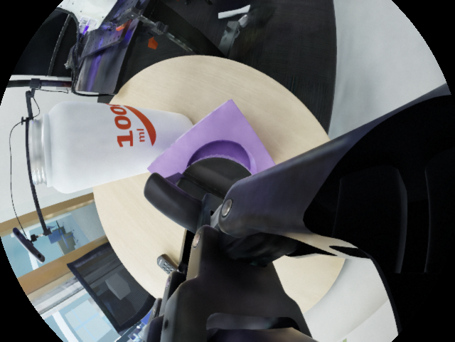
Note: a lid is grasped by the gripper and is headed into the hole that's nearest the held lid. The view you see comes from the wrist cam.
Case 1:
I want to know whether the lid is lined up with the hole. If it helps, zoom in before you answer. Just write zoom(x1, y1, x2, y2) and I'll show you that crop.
zoom(140, 100, 280, 240)
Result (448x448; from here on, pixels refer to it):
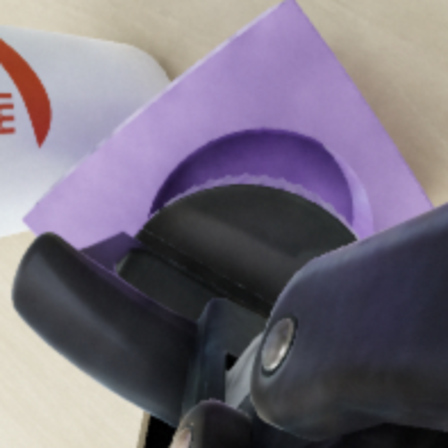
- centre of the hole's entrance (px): (262, 245)
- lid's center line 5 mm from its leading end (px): (248, 302)
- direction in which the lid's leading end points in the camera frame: [0.00, -0.21, 0.98]
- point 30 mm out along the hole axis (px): (282, 288)
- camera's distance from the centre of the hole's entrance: 15.5 cm
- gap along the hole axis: 13.6 mm
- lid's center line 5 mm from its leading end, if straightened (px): (252, 303)
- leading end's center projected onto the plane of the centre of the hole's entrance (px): (243, 276)

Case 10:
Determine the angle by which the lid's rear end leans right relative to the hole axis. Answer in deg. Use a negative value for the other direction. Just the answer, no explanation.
-8

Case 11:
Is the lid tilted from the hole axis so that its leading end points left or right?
right

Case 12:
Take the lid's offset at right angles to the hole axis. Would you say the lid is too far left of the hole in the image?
Yes

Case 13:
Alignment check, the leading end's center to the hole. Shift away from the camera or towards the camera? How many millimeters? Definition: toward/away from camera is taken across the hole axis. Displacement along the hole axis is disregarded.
7.1 mm towards

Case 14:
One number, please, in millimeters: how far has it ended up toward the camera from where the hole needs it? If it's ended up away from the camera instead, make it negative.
-7.1 mm

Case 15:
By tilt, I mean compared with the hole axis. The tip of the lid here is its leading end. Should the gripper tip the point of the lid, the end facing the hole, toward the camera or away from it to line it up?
Toward the camera

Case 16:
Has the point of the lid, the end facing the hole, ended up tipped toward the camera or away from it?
Away from it
